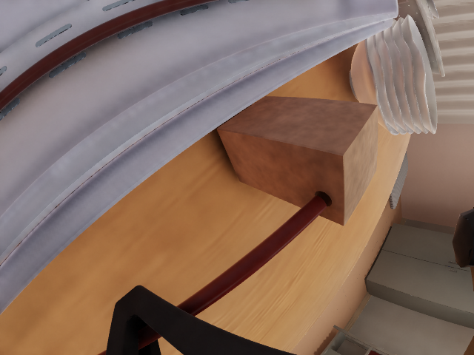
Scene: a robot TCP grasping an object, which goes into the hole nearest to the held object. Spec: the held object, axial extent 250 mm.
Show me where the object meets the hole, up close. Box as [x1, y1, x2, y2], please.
[270, 160, 370, 260]
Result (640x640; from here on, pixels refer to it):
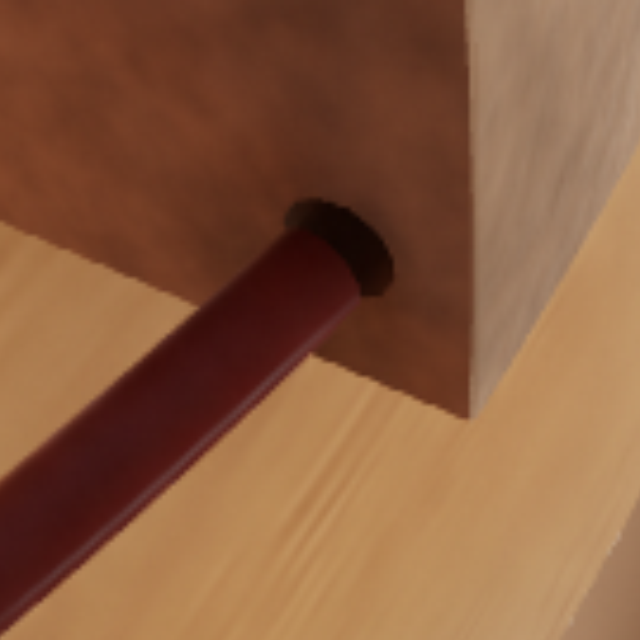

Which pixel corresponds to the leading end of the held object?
x=318, y=271

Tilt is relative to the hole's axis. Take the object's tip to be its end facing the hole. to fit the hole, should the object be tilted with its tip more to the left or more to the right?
left

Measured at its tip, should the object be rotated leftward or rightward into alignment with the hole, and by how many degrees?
Leftward, 8°

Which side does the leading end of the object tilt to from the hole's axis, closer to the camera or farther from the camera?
closer

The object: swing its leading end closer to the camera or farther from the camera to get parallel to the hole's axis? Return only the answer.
farther

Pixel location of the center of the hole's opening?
x=338, y=249

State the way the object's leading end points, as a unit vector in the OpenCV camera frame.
[0.78, -0.56, 0.27]

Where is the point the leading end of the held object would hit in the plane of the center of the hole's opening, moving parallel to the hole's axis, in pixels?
x=339, y=244

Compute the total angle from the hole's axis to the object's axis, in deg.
9°
